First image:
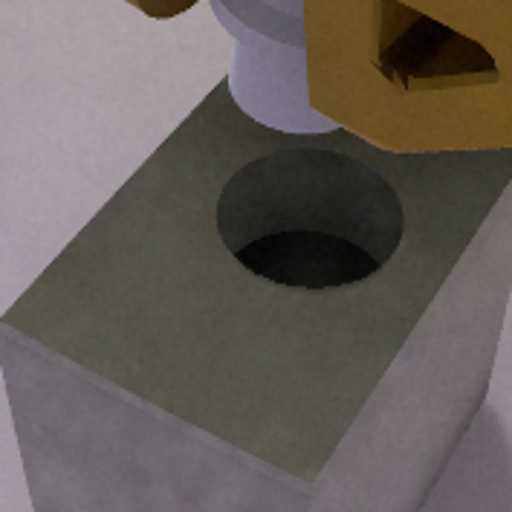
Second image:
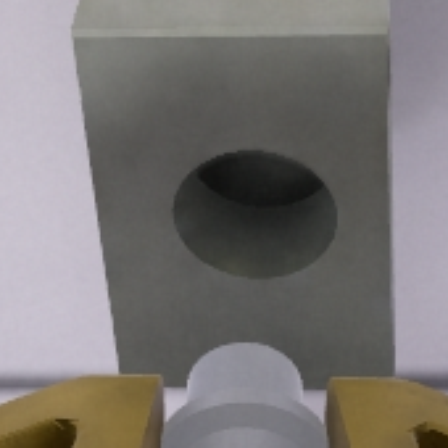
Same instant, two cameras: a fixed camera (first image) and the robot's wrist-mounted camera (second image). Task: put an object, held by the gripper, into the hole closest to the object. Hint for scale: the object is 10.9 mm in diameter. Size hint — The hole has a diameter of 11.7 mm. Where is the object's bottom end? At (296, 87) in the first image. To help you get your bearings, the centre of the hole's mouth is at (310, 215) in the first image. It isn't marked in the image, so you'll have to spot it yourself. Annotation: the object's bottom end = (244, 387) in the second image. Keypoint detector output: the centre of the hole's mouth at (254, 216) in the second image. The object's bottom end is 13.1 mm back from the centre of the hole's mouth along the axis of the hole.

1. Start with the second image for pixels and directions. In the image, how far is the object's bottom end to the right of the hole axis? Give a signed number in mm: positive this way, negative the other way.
0.5
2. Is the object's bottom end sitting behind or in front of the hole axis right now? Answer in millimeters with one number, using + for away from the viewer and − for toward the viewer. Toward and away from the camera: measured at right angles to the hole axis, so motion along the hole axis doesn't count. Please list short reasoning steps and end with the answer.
The second image: leading end at (244, 387), hole at (254, 216)
The first image: leading end at (296, 87), hole at (310, 215)
Let g be the gap along the axis, d the offset away from the second image's camera, and s the offset to the right in the second image
s ≈ 0.5 mm
In the second image it looks 10.8 mm out along the axis: 0.65 g + 0.76 d = 10.8
In the first image it looks 6.9 mm out along the axis: 0.68 g - 0.61 d - 0.41 s = 6.9
Solving: g = 13.1 mm, d = 3.0 mm
Final answer: 3.0
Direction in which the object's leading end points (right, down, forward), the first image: [-0.26, 0.76, 0.59]
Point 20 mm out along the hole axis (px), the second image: (231, 438)
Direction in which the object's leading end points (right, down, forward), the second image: [0.01, -0.44, 0.90]
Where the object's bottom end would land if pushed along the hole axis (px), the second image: (258, 248)
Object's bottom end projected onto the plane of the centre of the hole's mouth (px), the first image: (287, 246)
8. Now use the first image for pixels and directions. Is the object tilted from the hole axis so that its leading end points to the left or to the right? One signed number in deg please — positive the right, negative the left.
-5
